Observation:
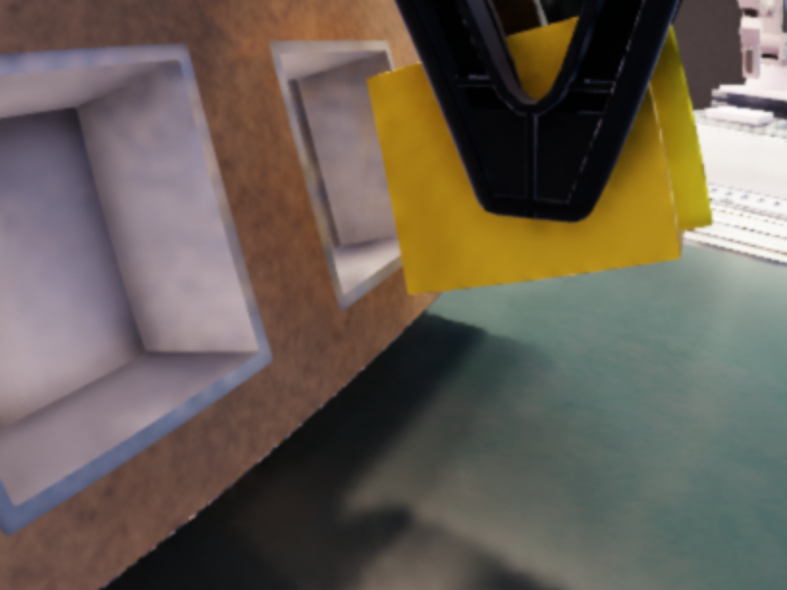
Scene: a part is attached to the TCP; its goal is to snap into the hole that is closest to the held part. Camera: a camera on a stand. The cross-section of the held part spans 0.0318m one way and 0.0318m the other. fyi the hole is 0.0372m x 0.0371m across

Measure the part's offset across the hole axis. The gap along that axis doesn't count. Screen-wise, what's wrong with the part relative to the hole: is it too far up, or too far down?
It's too far down on the screen.

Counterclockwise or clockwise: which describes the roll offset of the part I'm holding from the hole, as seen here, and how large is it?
Clockwise, 7.5°.

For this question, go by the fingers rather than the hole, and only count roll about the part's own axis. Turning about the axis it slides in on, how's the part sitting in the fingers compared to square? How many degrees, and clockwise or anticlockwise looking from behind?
7.7 degrees clockwise

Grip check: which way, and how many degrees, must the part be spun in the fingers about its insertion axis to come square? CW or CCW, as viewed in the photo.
CCW 7.7°

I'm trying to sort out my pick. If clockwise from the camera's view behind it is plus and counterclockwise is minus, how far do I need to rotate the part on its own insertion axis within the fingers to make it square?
-7.7°
